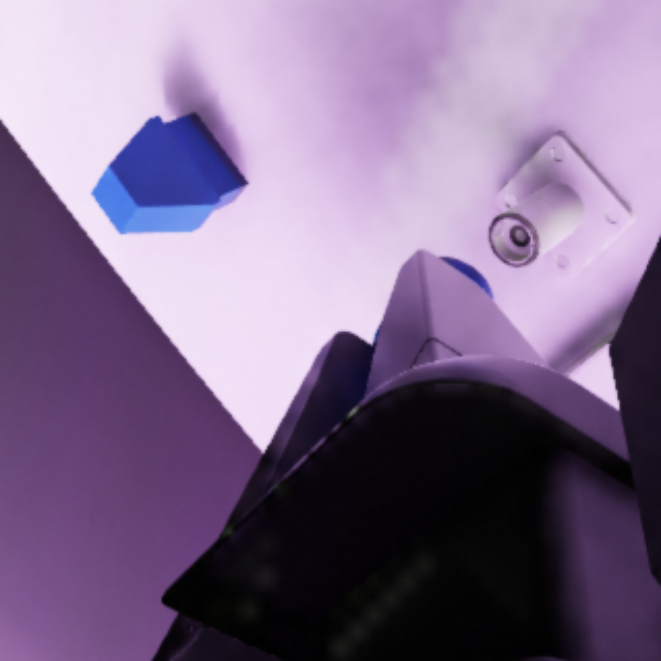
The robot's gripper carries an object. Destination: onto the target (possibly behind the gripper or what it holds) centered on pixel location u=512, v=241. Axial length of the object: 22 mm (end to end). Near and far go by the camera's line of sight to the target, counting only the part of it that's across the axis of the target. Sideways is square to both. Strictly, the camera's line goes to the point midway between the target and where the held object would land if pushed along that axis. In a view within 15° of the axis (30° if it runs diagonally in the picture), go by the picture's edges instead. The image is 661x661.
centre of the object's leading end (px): [444, 301]
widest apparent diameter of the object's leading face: 103 px
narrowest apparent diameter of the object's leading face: 91 px
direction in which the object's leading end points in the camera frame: [0.15, -0.48, 0.86]
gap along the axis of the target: 10.4 mm
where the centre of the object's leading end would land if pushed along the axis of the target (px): [482, 274]

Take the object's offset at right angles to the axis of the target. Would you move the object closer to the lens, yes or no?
Yes

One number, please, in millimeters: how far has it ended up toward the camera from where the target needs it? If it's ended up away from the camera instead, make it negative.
-8.1 mm

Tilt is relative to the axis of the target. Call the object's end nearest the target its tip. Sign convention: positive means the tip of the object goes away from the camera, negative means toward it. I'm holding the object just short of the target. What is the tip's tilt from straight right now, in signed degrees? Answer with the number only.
17

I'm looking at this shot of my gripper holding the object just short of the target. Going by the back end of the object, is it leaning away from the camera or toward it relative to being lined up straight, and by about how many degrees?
Toward the camera, 17°

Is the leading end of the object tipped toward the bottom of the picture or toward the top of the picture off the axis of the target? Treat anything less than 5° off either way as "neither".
up

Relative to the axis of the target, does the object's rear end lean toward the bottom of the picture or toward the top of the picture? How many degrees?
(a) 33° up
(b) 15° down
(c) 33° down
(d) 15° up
b

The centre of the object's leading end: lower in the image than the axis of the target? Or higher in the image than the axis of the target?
lower

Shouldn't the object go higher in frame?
Yes
